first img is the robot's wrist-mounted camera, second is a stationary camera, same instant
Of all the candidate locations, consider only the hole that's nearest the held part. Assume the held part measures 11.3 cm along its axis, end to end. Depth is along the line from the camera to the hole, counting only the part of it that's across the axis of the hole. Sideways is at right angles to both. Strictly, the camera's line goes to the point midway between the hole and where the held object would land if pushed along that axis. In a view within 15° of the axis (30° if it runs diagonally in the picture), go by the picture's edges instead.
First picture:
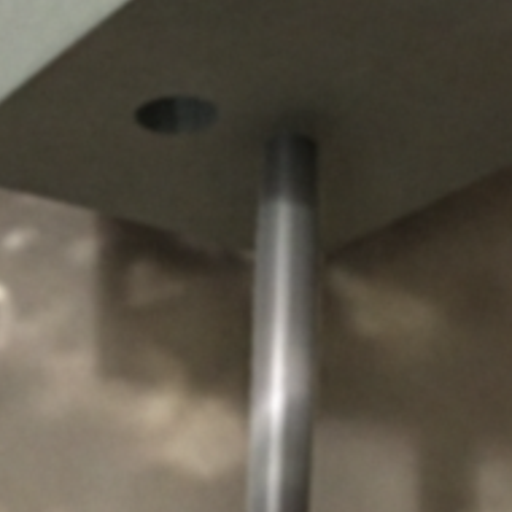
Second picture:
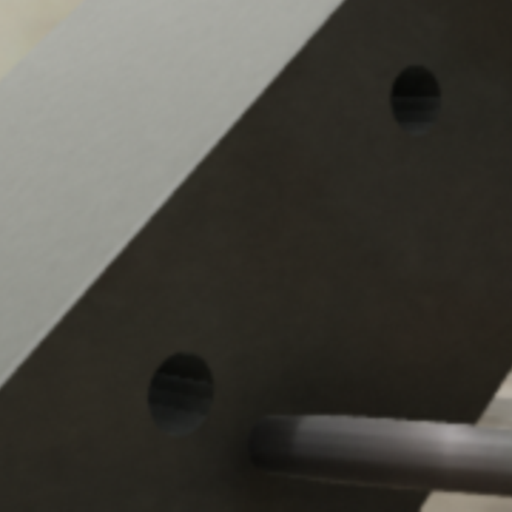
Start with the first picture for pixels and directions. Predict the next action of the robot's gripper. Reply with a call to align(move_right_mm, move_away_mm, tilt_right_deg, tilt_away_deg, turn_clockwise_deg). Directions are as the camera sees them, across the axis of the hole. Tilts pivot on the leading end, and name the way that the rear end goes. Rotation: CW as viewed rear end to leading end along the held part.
align(-8.5, -2.9, 3, 6, 0)
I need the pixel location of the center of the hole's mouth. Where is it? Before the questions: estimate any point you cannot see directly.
[177, 115]
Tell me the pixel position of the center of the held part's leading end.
[291, 138]
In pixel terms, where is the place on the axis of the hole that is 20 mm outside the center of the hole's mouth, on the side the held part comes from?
[181, 366]
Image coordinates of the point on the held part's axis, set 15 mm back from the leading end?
[287, 314]
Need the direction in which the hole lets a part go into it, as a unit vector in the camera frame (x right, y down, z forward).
[-0.02, -0.98, 0.19]
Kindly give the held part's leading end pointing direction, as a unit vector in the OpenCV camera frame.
[0.04, -0.96, 0.28]
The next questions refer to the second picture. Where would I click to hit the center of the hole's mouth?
[181, 393]
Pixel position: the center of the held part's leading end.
[263, 443]
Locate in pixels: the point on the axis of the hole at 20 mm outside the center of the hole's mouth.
[355, 431]
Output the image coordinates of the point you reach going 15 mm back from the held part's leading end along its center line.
[387, 453]
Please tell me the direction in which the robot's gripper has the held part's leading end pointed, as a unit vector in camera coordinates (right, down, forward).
[-0.60, 0.24, 0.76]
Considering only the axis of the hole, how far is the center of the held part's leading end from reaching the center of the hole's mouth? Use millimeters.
0.8 mm
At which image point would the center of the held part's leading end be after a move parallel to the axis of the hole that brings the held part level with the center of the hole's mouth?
[256, 441]
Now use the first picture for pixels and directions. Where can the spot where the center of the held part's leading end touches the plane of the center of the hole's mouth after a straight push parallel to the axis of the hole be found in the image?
[291, 129]
